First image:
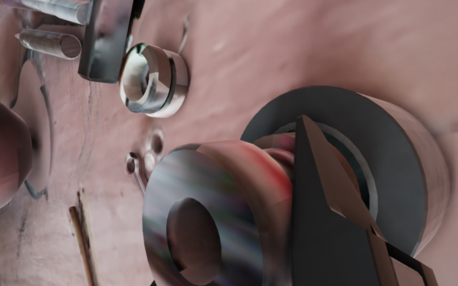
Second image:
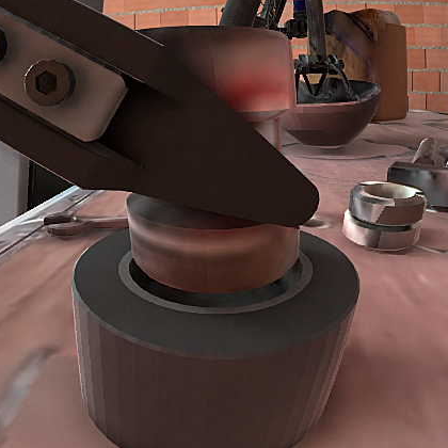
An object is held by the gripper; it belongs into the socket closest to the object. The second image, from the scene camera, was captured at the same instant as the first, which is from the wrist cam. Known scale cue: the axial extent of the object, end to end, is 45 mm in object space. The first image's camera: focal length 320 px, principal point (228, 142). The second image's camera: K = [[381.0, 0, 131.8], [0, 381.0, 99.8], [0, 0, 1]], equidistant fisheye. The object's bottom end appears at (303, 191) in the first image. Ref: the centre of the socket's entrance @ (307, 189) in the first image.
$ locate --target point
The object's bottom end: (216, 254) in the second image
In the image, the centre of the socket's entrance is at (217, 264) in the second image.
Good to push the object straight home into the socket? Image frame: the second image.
Yes. It's lined up and straight, so push it straight in.
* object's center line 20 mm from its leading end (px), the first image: (263, 201)
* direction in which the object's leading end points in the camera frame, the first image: [0.65, 0.00, 0.76]
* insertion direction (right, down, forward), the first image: [0.67, 0.00, 0.74]
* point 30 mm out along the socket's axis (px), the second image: (222, 123)
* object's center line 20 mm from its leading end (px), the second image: (219, 163)
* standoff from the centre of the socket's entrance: 2.2 mm
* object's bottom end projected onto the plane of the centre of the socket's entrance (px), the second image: (215, 263)
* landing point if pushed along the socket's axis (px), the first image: (307, 190)
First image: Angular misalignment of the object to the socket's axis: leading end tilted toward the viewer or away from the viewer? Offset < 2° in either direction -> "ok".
ok
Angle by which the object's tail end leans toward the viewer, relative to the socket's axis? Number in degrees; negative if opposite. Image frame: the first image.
1
